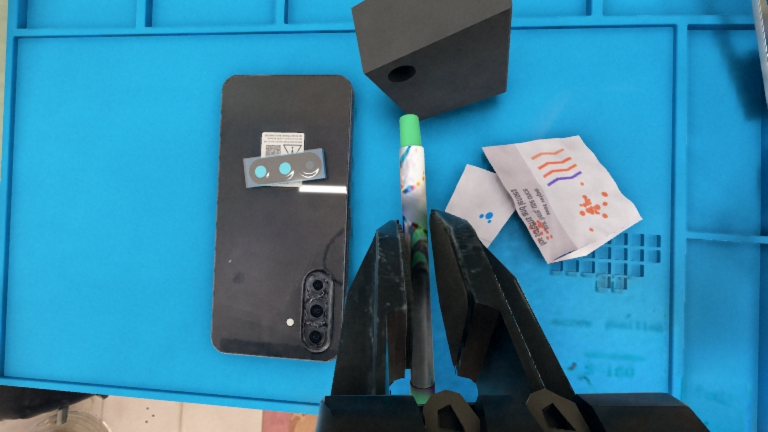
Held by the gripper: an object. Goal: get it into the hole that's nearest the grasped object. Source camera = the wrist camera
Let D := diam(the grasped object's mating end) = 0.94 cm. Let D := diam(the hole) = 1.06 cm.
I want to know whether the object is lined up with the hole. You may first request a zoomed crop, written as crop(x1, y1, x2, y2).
crop(310, 40, 470, 200)
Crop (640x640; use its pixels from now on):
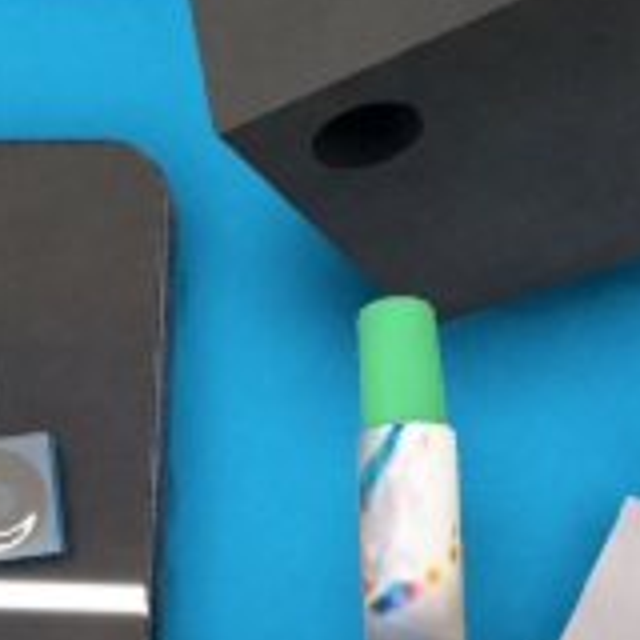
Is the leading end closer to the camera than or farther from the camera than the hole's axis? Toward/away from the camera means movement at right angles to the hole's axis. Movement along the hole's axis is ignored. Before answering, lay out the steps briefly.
Leading end at (396,308), hole at (367,137)
Gap along the axis ≈ 15.6 mm
Pushed straight in, it lands at (365,147)
Its miss has a component of 9.9 px farther from the camera
Scale that way ≈ 5.59 px/mm
Offset = 9.9 / 5.59 = 1.8 mm
Answer: Farther
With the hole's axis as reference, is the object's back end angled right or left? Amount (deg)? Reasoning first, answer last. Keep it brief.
Leading end at (396,308)
20 mm back along its center line: (404,519)
If it were straight, that would be at (435,515)
The difference has a component of 31.0 px left
At about 10.76 px/mm, that's 31.0 / 10.76 = 2.9 mm
Its back end leans asin(2.9 / 20) = 8° that way, so its leading end points right
Answer: Left, 8 degrees
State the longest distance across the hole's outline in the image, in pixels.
116 px
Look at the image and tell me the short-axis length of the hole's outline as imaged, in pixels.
60 px
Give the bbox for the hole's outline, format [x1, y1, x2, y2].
[311, 102, 423, 168]
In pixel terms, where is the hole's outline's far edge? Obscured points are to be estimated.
(372,165)
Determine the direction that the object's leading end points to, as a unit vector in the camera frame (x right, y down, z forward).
[-0.04, -1.00, 0.01]
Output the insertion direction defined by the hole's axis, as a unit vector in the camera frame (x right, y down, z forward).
[-0.18, -0.98, 0.02]
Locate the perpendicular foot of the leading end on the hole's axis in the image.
(398,300)
